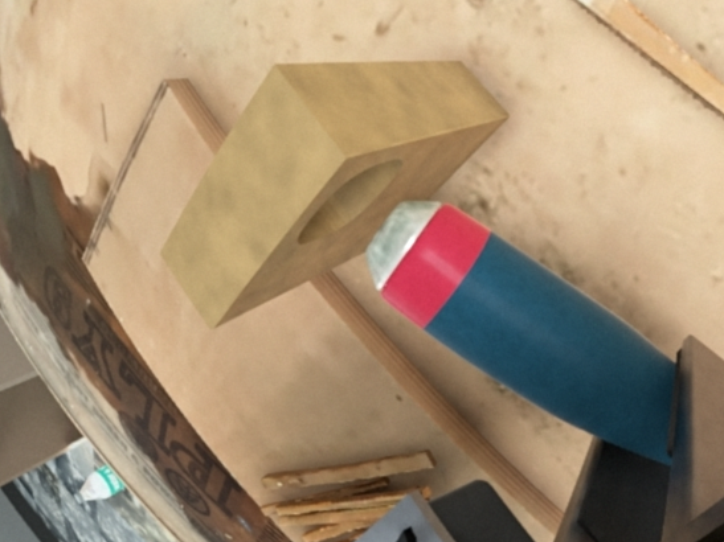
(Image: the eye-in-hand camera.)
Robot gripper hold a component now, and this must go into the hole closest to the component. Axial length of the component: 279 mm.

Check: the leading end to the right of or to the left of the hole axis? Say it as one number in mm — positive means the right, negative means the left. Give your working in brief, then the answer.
Leading end at [381, 225], hole at [350, 202]
Gap along the axis ≈ 10.7 mm
Pushed straight in, it lands at [358, 196]
Its miss has a component of 9.3 px to the right
Scale that way ≈ 3.58 px/mm
Offset = 9.3 / 3.58 = 2.6 mm
Final answer: 2.6
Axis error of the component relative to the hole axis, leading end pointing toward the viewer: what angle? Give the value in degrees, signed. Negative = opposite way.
6
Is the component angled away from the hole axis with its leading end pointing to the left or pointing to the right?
left
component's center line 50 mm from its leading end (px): [529, 329]
